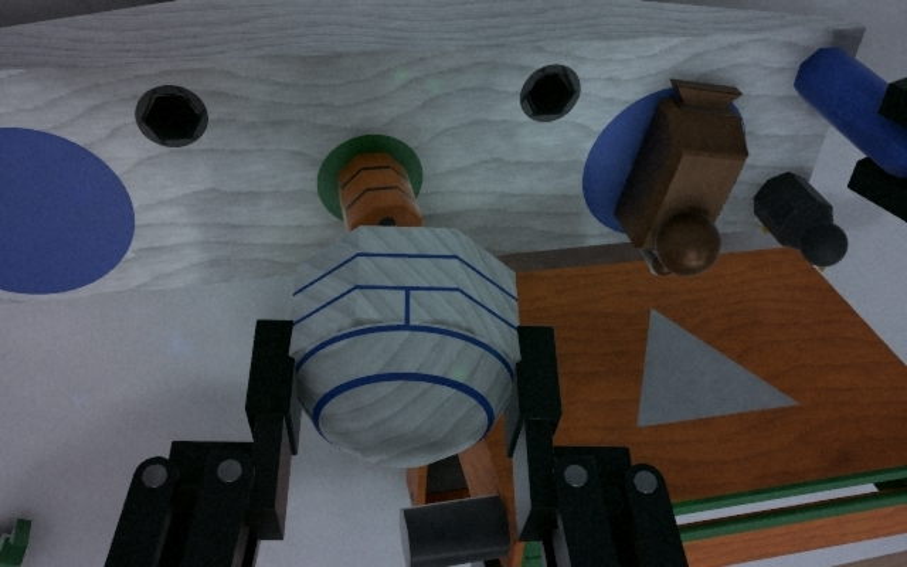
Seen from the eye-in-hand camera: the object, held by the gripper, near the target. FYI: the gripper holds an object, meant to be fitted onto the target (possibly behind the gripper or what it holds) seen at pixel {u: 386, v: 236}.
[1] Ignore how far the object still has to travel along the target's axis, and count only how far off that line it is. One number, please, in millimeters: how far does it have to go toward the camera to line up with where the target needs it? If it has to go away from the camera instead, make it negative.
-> -5 mm

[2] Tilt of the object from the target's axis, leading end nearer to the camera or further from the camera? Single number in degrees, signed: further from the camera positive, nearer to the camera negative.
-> -10

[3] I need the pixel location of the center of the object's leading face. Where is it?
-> (405, 295)

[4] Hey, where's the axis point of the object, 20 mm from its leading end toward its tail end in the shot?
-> (404, 391)

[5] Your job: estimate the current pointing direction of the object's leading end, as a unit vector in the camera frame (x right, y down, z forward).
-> [-0.02, -0.79, 0.61]

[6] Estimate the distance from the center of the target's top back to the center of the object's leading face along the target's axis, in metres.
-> 0.025

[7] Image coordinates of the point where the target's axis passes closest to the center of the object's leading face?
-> (408, 314)

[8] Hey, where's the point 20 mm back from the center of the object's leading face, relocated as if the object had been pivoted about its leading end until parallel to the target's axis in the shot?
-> (427, 373)
